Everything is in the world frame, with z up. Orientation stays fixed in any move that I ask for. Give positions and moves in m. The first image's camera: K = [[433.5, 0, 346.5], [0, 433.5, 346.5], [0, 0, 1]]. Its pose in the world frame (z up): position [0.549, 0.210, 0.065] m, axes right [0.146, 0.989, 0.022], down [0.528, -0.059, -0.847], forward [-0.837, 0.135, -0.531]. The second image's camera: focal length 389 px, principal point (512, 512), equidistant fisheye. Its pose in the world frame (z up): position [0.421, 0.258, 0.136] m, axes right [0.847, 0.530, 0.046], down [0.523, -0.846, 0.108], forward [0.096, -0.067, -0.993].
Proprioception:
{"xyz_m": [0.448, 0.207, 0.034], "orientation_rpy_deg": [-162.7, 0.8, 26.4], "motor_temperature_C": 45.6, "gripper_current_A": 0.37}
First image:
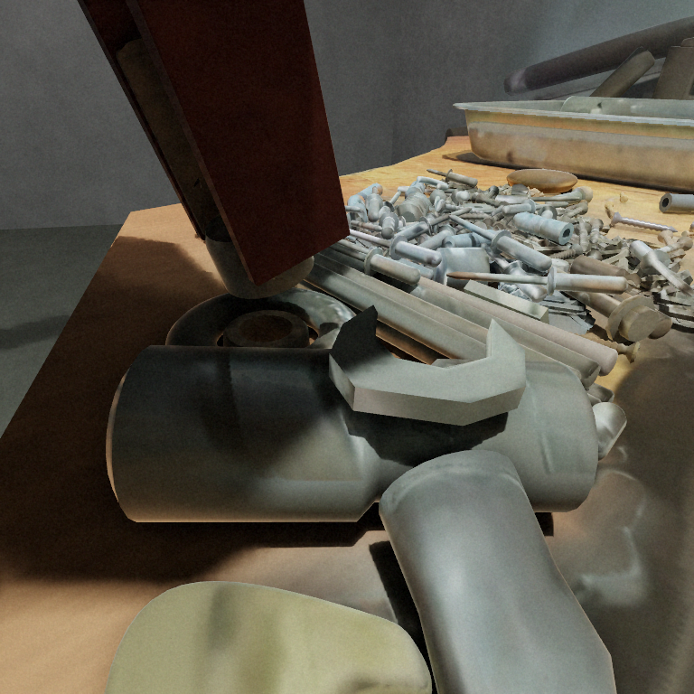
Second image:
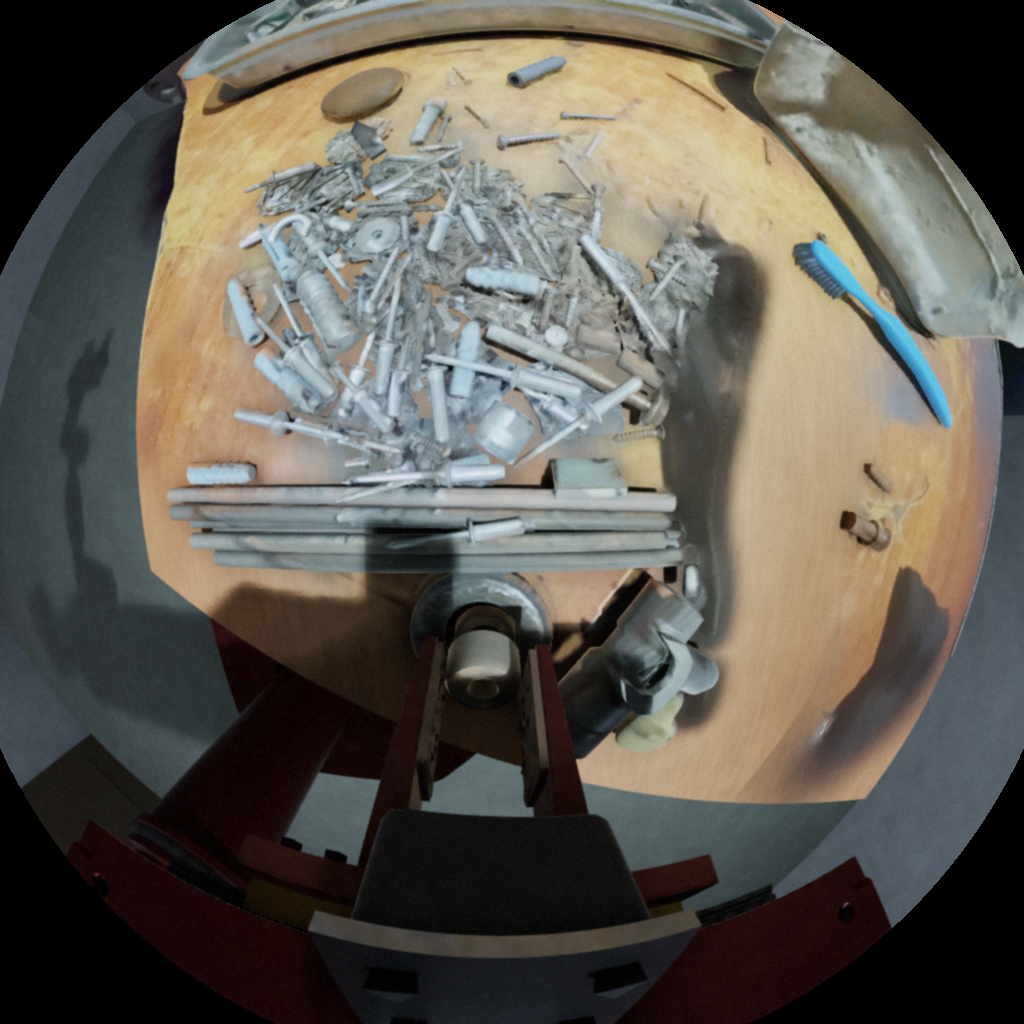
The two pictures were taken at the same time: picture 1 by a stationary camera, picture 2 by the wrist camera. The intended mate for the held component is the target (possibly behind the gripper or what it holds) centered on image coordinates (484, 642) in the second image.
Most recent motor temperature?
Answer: 45.6 C

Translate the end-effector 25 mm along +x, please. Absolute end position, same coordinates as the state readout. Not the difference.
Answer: [0.473, 0.207, 0.034]
